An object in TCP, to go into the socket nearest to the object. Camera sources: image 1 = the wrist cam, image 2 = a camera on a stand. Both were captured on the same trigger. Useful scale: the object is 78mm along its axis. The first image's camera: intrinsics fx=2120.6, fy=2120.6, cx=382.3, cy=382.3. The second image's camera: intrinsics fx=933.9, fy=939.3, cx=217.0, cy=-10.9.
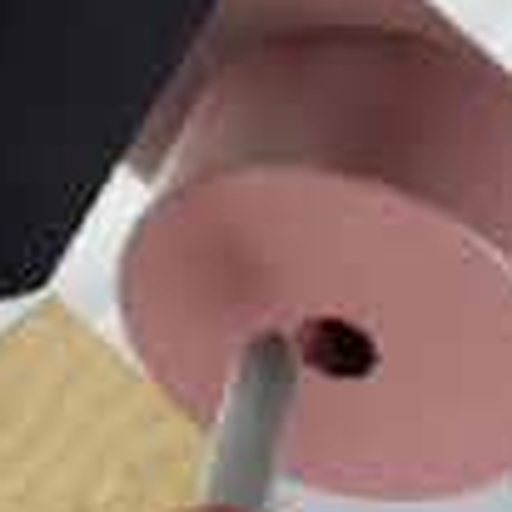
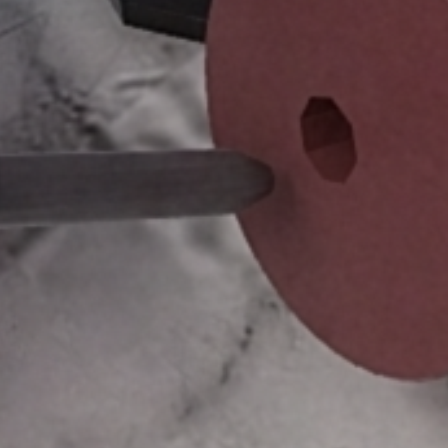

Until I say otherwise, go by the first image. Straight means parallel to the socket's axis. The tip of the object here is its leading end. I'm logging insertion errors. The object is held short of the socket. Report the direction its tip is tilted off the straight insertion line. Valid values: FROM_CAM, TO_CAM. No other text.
FROM_CAM
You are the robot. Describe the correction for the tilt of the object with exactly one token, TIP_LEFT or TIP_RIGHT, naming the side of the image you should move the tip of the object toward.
TIP_RIGHT
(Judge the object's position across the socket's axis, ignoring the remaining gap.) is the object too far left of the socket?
yes
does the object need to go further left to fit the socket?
no
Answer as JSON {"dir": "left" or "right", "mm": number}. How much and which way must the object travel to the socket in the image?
{"dir": "right", "mm": 6.8}
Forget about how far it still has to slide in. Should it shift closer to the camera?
No
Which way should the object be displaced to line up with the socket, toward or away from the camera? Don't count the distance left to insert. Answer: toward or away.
away
